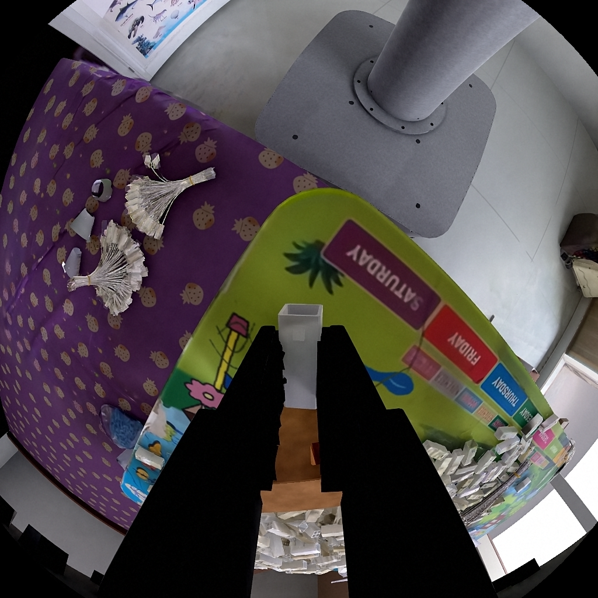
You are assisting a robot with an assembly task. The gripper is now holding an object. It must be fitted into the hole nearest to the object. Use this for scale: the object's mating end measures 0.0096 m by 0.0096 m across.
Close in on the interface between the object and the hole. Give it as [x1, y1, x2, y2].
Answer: [180, 290, 450, 560]
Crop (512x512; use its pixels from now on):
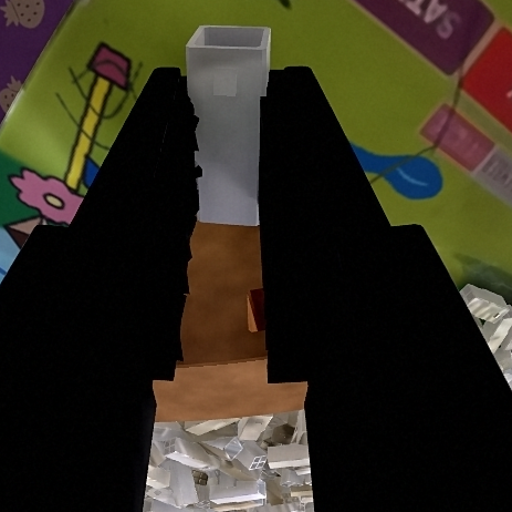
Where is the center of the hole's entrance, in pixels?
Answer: (276, 306)
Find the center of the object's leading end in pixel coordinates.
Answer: (232, 205)
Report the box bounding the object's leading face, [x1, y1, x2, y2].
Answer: [196, 187, 264, 226]
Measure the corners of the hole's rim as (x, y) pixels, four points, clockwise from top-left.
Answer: (246, 290), (302, 281), (309, 322), (248, 332)
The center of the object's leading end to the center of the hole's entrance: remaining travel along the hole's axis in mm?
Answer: 24.2 mm
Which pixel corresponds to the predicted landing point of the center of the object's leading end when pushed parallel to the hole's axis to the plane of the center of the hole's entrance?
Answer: (258, 310)
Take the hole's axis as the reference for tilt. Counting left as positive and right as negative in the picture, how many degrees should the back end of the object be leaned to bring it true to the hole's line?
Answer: 11°
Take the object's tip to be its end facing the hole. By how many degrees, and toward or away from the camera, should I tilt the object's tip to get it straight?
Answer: 2 degrees, toward the camera.
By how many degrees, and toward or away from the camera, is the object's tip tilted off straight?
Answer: 2 degrees, away from the camera.
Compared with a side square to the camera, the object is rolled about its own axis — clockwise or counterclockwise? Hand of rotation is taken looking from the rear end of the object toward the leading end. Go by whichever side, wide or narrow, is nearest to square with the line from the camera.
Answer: clockwise
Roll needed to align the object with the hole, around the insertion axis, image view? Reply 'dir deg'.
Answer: ccw 8
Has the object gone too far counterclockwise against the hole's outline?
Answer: No
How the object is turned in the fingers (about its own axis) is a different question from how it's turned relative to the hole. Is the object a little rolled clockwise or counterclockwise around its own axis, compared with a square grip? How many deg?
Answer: 7 deg clockwise
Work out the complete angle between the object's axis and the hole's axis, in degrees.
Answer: 11
